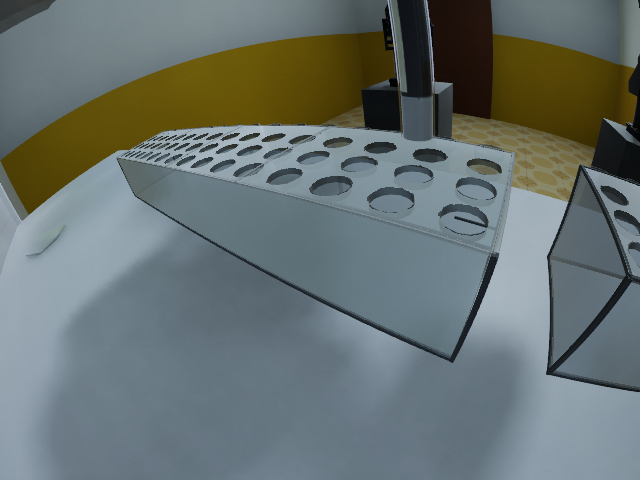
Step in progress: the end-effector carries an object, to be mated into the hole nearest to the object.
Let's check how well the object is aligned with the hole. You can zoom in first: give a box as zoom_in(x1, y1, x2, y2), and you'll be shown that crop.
zoom_in(310, 0, 530, 220)
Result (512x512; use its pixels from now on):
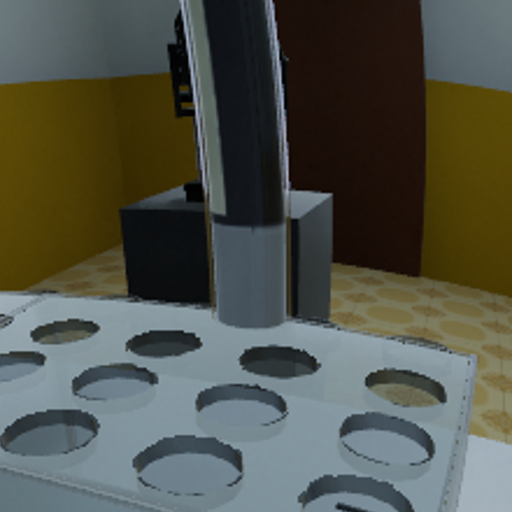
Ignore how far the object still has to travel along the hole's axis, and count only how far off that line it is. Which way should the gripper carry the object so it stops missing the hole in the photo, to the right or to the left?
It should carry it to the left.
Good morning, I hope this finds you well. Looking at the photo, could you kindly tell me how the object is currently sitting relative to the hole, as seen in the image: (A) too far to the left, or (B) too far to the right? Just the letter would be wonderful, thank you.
B
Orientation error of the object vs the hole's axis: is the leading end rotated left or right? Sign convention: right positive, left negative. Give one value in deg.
+1
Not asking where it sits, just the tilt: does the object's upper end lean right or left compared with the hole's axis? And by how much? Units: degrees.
Left, 1°
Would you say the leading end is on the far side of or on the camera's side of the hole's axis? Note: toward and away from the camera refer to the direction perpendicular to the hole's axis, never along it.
Far side
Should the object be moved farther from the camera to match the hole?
No
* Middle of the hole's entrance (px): (241, 405)
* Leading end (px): (251, 317)
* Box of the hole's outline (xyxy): [195, 385, 286, 427]
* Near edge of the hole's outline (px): (240, 427)
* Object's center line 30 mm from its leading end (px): (234, 62)
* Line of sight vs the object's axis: 71°
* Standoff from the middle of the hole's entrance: 11.2 mm
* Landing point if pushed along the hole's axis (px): (250, 400)
